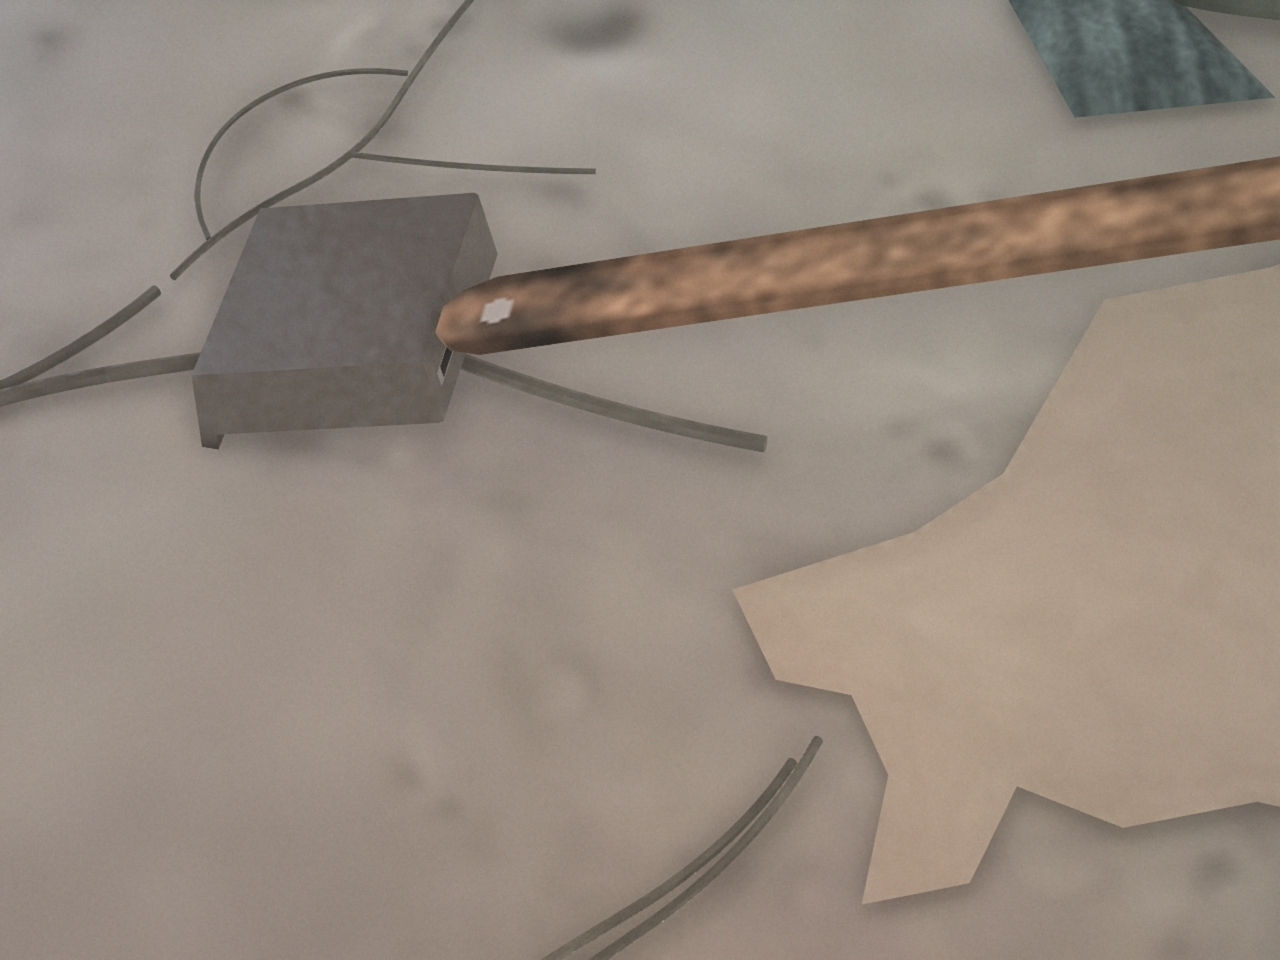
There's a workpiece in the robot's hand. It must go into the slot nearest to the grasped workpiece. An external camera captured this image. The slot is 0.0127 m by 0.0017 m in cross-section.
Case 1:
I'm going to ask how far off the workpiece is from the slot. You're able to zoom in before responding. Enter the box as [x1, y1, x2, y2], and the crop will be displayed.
[310, 140, 690, 520]
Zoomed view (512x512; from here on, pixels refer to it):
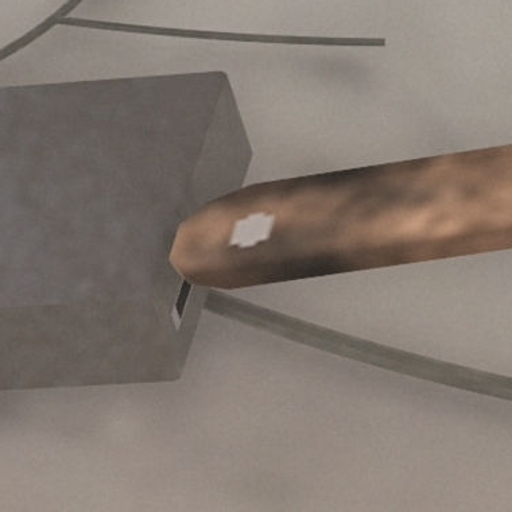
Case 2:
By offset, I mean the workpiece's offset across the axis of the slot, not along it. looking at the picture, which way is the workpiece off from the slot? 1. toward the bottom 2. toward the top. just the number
2
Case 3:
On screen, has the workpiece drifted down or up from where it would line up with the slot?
Up
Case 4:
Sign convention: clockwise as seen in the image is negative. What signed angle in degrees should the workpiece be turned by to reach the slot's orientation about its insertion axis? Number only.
-2
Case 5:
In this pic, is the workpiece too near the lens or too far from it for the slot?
Too near
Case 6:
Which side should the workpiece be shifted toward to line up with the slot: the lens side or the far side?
the far side
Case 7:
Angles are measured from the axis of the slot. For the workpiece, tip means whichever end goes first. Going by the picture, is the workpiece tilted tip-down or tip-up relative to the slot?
tip-down
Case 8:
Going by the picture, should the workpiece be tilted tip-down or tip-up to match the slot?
tip-up
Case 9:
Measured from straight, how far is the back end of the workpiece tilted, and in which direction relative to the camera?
5°, toward the camera
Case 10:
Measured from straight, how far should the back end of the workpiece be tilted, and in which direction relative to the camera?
5°, away from the camera
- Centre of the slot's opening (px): (193, 264)
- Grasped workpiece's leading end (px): (176, 245)
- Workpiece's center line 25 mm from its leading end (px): (449, 205)
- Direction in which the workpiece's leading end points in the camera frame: [-0.92, 0.12, 0.36]
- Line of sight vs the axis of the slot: 70°
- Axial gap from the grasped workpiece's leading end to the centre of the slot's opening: 2 mm
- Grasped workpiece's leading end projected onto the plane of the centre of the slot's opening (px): (154, 247)
